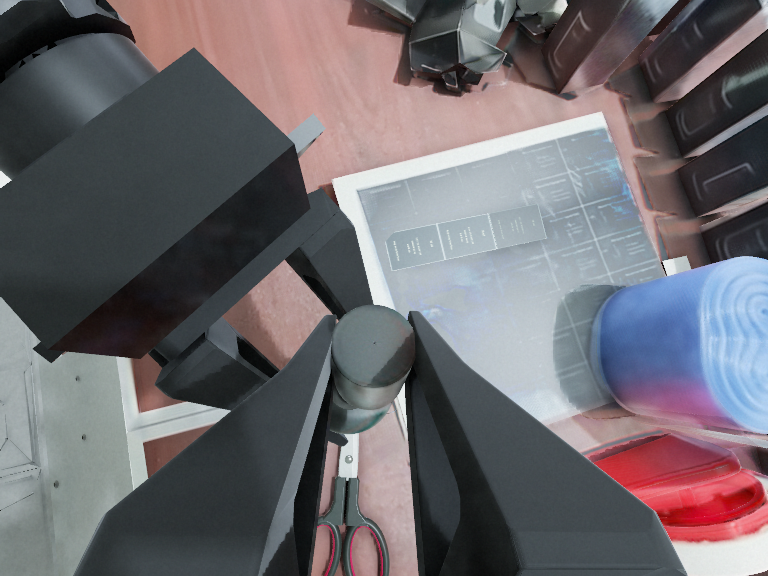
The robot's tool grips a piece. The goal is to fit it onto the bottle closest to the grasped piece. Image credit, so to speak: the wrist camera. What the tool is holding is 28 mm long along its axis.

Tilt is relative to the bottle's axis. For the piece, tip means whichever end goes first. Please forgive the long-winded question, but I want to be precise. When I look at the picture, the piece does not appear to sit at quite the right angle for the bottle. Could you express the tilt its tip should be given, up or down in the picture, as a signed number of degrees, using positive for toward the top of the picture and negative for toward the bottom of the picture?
+16°
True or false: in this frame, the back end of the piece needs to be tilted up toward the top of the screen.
False
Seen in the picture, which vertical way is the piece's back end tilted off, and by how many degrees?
Up, 16°
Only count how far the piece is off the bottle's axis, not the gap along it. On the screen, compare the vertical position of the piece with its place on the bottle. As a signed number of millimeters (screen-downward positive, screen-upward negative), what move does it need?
+4 mm
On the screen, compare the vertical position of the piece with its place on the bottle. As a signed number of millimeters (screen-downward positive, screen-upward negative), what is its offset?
-4 mm
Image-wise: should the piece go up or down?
Down
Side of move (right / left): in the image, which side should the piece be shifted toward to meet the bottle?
Left
